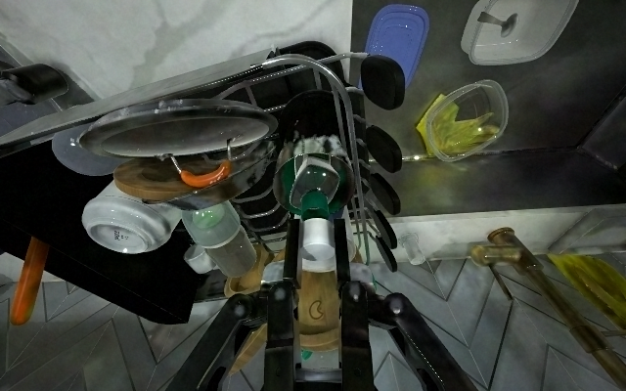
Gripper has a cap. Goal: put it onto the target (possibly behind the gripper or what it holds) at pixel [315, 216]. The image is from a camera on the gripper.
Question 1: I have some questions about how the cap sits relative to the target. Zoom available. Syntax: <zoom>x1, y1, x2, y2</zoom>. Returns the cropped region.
<zoom>260, 160, 360, 260</zoom>
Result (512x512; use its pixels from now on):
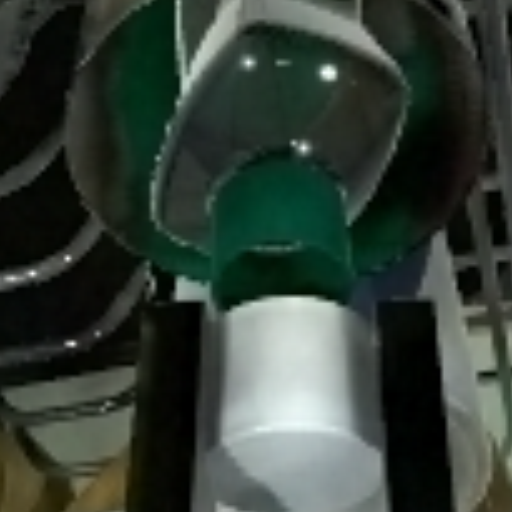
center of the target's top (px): (282, 288)
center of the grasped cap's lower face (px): (288, 348)
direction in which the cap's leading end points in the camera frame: [-0.01, -0.74, 0.67]
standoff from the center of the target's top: 13.1 mm
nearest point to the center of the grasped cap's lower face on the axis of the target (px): (285, 362)
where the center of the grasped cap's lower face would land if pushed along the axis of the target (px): (284, 275)
